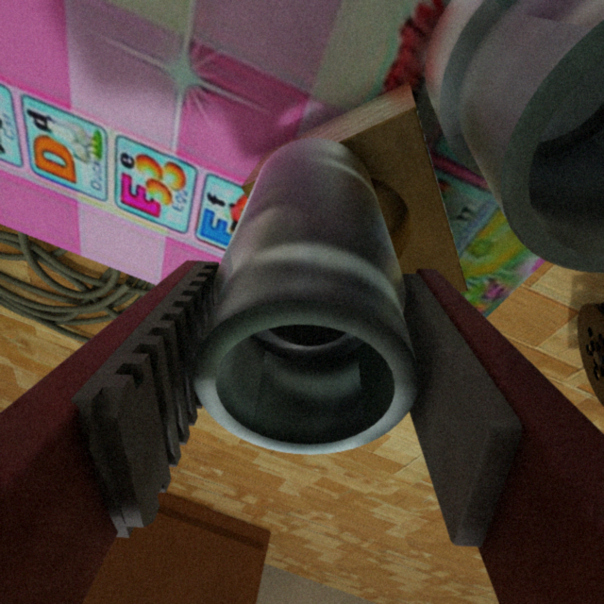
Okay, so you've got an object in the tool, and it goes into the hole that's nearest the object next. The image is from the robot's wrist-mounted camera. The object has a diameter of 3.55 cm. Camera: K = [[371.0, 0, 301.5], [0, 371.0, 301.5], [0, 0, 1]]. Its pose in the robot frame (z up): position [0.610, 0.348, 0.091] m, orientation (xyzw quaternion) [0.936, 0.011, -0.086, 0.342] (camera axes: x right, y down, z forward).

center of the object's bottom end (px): (313, 200)
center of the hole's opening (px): (352, 231)
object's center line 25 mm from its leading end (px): (311, 238)
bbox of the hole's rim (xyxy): [296, 175, 411, 276]
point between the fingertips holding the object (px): (308, 310)
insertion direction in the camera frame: [0.17, -0.64, 0.75]
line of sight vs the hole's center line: 29°
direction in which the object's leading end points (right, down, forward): [0.04, -0.59, 0.80]
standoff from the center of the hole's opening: 3.1 mm
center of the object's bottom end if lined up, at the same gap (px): (351, 236)
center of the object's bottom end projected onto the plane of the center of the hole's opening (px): (314, 196)
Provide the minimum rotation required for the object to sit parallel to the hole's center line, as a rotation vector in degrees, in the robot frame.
[4, -7, 0]
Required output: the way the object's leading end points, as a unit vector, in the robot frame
[-0.13, -0.06, -0.99]
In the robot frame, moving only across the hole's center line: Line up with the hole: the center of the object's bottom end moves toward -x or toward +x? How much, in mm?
12.1 mm +x
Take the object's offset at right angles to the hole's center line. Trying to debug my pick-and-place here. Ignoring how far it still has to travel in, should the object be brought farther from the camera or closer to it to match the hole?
Farther
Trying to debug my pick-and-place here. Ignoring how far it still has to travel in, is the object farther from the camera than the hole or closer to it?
Closer
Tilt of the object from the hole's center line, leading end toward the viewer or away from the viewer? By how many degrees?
5° away
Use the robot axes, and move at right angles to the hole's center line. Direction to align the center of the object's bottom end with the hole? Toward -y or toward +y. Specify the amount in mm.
11.4 mm -y
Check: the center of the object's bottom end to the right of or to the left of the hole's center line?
left
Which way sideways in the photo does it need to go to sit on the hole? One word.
right
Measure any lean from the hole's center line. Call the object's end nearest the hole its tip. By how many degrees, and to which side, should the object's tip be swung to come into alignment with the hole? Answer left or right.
7 degrees, right
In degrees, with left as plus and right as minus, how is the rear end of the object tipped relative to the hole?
-7°
